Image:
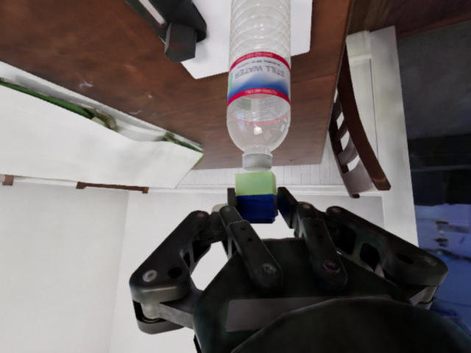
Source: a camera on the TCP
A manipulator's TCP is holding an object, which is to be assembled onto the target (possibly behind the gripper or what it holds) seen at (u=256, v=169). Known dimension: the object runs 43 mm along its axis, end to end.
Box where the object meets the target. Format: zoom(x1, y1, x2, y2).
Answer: zoom(210, 160, 310, 260)
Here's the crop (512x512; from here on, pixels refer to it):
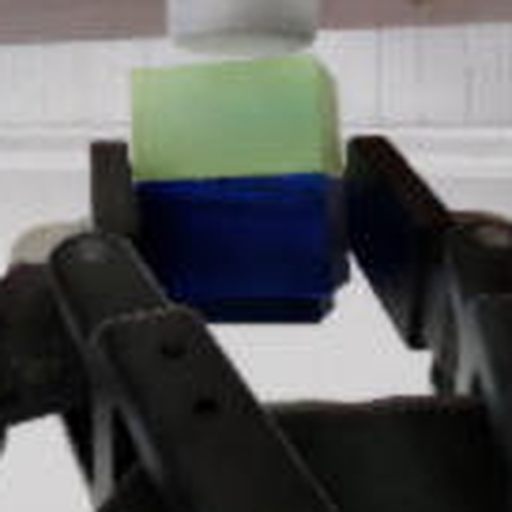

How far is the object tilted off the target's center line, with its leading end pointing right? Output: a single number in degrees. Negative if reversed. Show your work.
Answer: Leading end at (238, 74)
30 mm back along its center line: (248, 241)
If it were straight, that would be at (235, 241)
The difference has a component of 12.4 px right
At about 5.67 px/mm, that's 12.4 / 5.67 = 2.2 mm
Its tail end leans asin(2.2 / 30) = 4° that way, so its leading end points left
So: -4

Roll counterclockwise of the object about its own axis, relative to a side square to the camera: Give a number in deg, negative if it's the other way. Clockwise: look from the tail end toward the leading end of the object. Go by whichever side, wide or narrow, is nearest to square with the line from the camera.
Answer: 12

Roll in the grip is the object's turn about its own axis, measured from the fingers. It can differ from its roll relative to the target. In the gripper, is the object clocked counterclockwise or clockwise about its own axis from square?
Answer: counterclockwise

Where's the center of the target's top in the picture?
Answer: (241, 46)

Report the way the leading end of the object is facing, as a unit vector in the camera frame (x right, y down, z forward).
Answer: [-0.04, -0.99, 0.15]

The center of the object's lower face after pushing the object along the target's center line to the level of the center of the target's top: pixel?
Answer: (239, 41)
